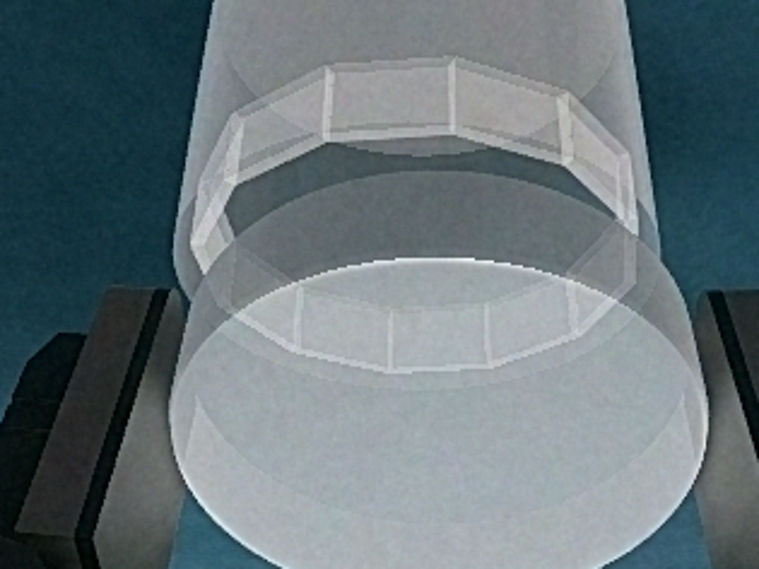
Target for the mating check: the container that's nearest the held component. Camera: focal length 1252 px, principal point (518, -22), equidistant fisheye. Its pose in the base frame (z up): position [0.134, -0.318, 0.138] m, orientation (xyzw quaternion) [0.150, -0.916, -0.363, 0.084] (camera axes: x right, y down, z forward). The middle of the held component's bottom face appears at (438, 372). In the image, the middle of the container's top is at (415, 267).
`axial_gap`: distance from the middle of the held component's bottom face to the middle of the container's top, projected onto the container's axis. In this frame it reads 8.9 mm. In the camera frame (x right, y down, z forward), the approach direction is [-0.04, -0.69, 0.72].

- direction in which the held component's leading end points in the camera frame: [-0.05, -0.47, 0.88]
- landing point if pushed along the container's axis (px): (438, 301)
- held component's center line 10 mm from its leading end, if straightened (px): (440, 457)
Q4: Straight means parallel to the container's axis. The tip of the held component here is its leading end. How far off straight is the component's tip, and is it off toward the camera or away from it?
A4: 15.6°, away from the camera
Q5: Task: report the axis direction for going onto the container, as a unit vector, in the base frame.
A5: [0.00, 0.00, -1.00]
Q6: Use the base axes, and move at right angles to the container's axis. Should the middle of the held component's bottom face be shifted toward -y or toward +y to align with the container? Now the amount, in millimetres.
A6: -y, 6.0 mm
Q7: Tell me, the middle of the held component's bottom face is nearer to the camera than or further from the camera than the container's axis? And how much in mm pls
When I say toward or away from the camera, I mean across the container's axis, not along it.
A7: further, 7.0 mm
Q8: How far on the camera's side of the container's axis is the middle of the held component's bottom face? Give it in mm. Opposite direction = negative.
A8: -7.0
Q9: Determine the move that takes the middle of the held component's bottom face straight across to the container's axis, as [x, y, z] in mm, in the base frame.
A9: [4.3, -6.0, 0.0]
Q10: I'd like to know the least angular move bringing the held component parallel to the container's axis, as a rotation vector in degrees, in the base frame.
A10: [-15, -5, 0]
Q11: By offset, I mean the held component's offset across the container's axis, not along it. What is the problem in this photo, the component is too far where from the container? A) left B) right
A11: B
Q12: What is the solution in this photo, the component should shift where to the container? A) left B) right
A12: A
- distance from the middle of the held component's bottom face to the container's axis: 7.4 mm
